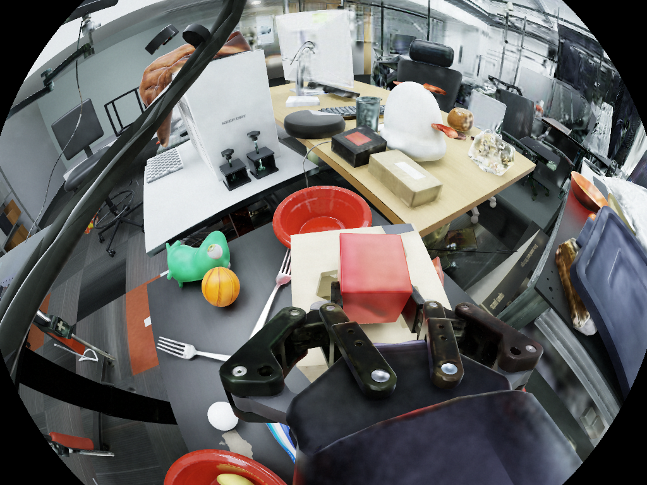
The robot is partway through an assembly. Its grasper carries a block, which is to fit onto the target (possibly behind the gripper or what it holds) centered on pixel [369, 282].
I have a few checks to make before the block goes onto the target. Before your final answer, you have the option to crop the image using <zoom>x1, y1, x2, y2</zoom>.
<zoom>140, 115, 510, 485</zoom>
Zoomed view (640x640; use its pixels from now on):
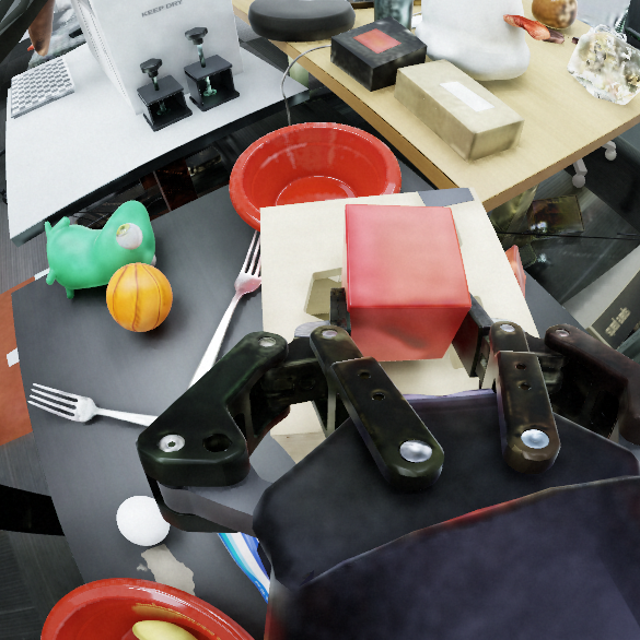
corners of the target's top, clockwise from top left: (259, 207), (473, 185), (557, 383), (268, 438)
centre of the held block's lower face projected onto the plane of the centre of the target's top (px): (387, 328)
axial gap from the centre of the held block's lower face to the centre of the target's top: 14.4 mm
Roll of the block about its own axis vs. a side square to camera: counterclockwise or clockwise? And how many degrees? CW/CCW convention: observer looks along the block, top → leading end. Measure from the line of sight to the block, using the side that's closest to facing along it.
16° counterclockwise
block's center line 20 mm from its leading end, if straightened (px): (395, 292)
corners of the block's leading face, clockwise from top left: (341, 273), (430, 270), (443, 359), (343, 363)
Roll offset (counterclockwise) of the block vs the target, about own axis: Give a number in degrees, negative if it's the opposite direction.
-7
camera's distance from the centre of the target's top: 21.8 cm
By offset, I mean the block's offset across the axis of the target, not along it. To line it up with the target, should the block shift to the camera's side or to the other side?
the other side
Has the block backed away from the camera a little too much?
No
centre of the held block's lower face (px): (390, 314)
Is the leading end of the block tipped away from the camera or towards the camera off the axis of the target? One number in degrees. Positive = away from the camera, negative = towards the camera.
3
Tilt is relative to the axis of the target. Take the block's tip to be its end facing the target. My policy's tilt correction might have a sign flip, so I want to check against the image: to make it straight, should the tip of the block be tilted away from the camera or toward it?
The tip should be tilted toward the camera.
